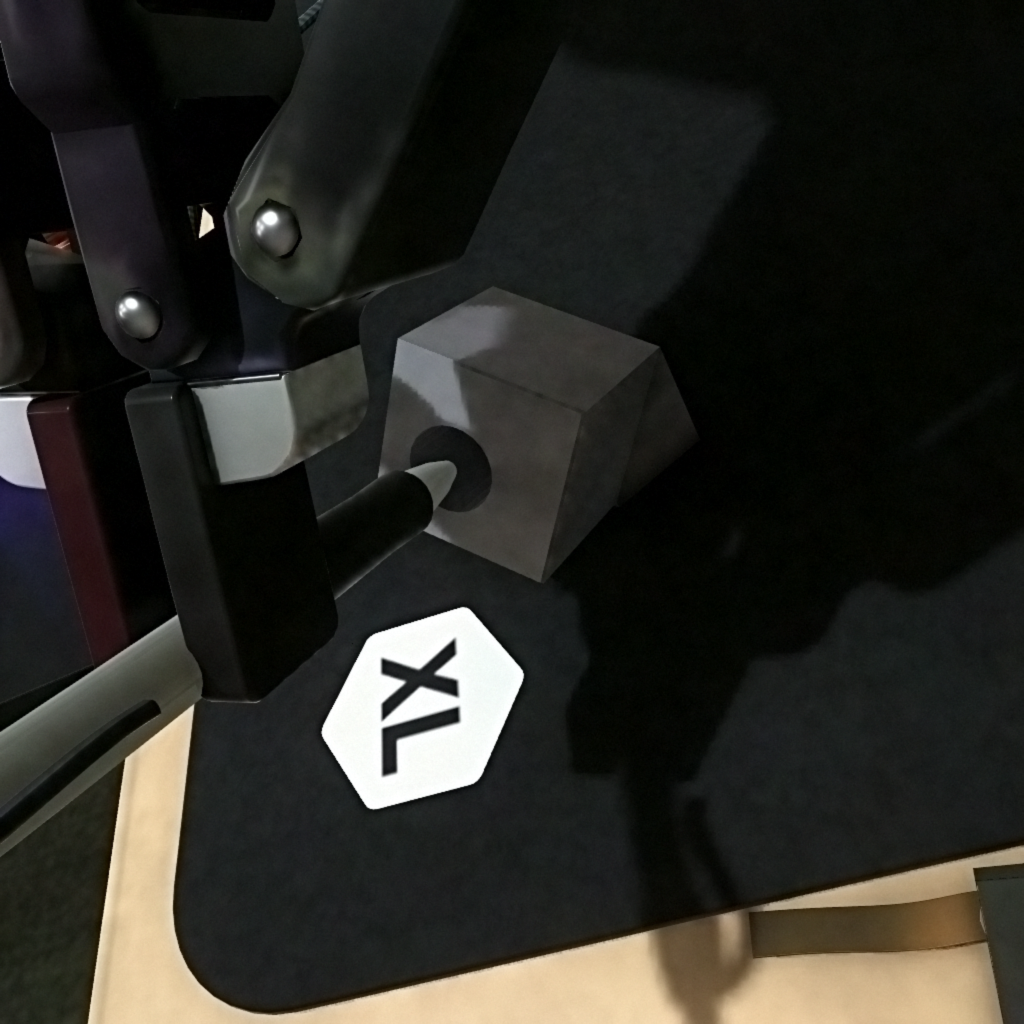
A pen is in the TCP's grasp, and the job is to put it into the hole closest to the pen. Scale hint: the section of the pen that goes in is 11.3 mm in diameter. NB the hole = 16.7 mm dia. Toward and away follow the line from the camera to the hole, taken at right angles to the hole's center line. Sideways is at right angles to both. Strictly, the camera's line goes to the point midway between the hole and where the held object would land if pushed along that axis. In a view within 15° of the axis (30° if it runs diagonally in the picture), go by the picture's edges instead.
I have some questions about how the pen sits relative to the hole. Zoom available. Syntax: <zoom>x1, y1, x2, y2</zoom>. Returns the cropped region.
<zoom>290, 330, 550, 590</zoom>
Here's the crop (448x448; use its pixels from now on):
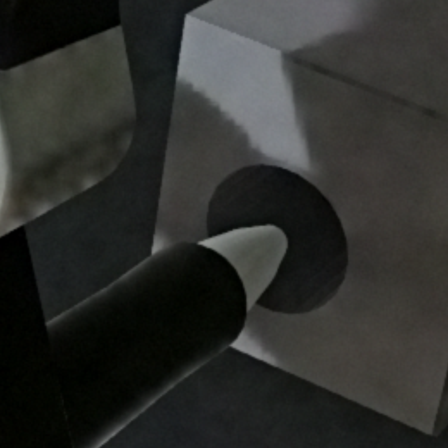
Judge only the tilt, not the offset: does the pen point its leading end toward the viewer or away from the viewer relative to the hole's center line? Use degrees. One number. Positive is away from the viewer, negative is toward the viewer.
7
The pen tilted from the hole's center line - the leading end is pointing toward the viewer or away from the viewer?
away
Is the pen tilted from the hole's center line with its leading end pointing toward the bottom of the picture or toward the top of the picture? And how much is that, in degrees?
1° down
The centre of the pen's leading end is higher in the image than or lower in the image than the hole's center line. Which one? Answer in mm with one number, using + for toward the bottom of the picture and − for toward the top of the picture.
-0.2
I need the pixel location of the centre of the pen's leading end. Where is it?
(271, 241)
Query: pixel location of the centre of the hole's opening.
(276, 240)
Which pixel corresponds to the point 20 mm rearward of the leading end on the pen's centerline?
(183, 305)
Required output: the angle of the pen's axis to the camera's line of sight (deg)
31
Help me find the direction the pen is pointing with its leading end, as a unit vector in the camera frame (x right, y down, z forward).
[0.37, -0.33, 0.87]
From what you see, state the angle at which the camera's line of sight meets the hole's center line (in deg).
38
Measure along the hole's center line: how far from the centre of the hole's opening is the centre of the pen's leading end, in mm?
1.0 mm
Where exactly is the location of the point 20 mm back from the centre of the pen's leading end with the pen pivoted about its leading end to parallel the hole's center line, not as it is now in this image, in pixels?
(170, 321)
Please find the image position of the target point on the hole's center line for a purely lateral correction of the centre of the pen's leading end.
(271, 244)
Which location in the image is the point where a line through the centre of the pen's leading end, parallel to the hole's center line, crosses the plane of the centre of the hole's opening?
(276, 237)
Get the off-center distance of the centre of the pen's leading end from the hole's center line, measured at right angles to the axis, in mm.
0.3
